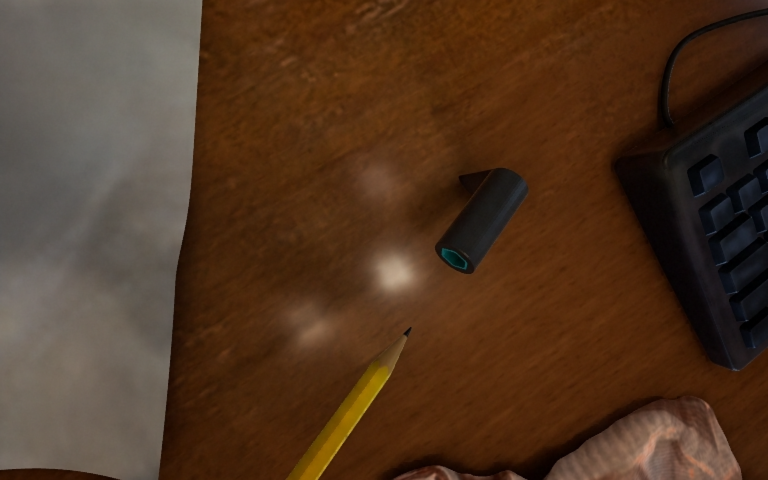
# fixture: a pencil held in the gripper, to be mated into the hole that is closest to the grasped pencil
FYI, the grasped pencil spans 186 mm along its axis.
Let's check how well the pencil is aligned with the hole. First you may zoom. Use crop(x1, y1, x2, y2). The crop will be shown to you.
crop(310, 200, 510, 400)
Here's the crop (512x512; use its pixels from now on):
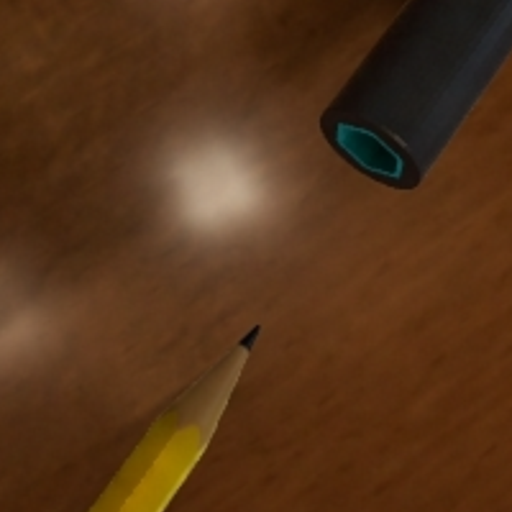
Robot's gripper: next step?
Tilt the pencil's back end 10 deg away from the viewer, pivoting on its leading end. Move the pencil 1.9 mm to the left and 4.8 mm toward the viewer. Then guide it straight in.
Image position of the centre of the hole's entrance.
(368, 150)
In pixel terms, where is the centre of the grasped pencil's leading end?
(259, 325)
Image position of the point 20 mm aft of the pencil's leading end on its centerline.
(176, 440)
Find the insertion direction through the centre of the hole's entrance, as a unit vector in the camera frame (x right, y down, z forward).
[0.59, -0.73, 0.34]
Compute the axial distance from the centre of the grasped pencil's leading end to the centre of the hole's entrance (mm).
29.3
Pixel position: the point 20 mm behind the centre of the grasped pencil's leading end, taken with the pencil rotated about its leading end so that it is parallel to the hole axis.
(174, 444)
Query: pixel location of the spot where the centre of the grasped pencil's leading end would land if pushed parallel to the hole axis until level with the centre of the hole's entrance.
(371, 168)
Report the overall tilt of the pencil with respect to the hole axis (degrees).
10
